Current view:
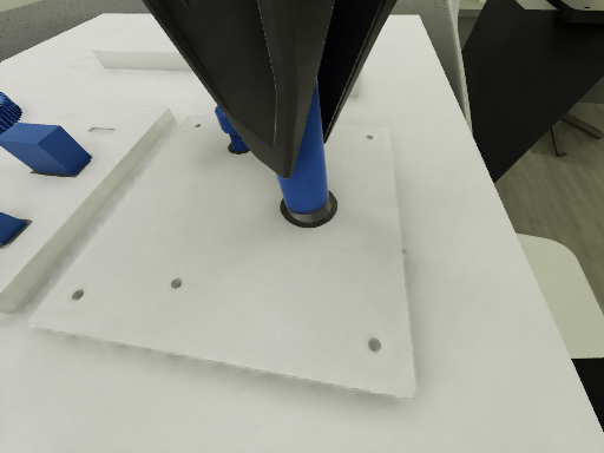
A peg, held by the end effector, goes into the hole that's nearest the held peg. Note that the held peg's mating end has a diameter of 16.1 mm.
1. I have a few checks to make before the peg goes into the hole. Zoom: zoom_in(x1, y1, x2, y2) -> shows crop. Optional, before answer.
zoom_in(250, 130, 370, 250)
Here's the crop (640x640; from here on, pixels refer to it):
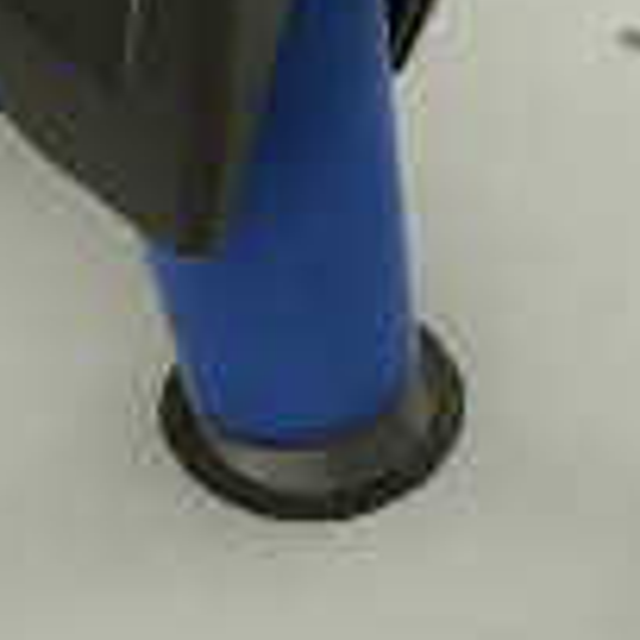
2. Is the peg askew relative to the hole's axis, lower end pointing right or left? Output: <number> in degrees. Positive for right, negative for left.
8
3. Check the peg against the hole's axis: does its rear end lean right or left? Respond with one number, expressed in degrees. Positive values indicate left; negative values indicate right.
8
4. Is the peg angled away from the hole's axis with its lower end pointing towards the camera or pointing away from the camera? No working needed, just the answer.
Towards
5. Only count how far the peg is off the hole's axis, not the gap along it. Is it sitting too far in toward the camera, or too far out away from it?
Too far in toward the camera
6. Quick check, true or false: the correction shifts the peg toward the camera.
False
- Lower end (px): (302, 369)
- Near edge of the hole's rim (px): (315, 493)
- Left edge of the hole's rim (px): (195, 397)
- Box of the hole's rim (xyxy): [196, 309, 431, 491]
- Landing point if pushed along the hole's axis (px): (303, 411)
